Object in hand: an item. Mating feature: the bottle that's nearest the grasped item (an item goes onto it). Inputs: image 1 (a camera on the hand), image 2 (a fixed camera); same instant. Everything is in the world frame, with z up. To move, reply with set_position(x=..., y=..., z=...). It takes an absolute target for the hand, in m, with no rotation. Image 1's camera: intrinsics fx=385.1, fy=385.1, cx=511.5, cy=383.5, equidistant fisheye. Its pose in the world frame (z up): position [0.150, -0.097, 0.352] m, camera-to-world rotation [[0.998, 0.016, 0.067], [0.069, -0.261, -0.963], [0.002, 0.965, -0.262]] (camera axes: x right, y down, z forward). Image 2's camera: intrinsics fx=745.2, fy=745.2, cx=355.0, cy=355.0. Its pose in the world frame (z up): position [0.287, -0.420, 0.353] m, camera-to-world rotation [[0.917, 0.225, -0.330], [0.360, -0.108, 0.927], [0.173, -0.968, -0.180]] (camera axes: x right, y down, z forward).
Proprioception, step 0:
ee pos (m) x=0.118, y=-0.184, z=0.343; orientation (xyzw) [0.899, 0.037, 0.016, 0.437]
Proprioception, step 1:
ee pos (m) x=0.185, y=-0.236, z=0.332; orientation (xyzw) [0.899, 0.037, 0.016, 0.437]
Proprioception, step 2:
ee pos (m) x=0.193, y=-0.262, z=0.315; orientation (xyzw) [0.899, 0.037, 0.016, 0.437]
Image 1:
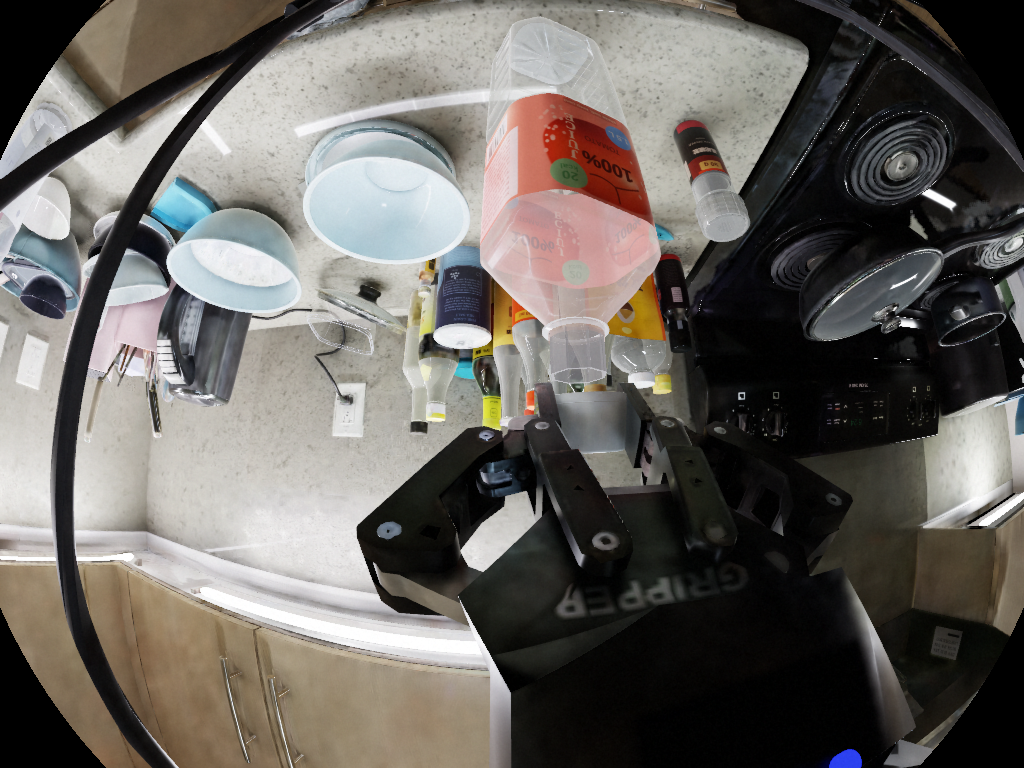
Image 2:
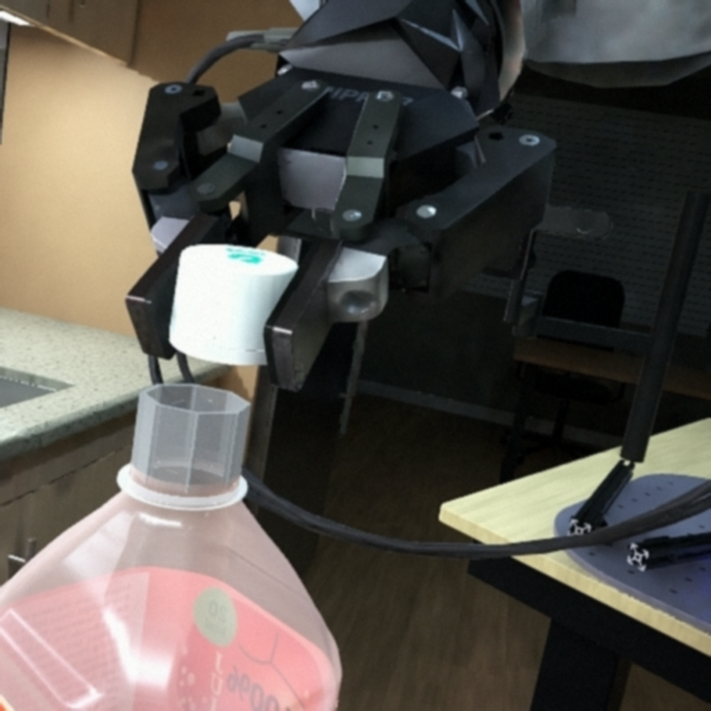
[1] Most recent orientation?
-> [0.899, 0.037, 0.016, 0.437]
